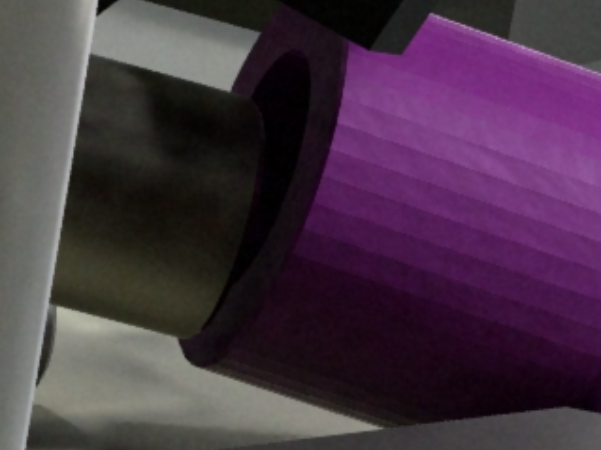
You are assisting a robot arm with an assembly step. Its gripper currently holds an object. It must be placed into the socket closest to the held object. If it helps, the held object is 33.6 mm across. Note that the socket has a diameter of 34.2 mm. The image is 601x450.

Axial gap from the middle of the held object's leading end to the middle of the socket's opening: 2.2 mm
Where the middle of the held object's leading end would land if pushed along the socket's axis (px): [238, 224]
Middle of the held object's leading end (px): [223, 219]
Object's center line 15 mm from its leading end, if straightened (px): [120, 185]
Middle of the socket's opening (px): [256, 169]
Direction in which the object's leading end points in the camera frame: [0.94, 0.26, 0.21]
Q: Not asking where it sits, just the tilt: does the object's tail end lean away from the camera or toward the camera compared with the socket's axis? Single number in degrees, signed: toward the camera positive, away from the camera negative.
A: -1
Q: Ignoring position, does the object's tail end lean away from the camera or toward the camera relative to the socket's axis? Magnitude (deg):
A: Away, 1°
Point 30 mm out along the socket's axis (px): [50, 99]
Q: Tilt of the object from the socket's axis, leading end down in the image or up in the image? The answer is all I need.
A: Up
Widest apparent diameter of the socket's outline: 254 px
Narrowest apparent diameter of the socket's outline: 71 px
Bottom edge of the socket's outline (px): [215, 290]
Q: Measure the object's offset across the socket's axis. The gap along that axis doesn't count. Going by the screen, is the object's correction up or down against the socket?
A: The correction is up on the screen.
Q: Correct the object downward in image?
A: No
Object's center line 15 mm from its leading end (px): [118, 191]
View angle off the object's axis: 76°
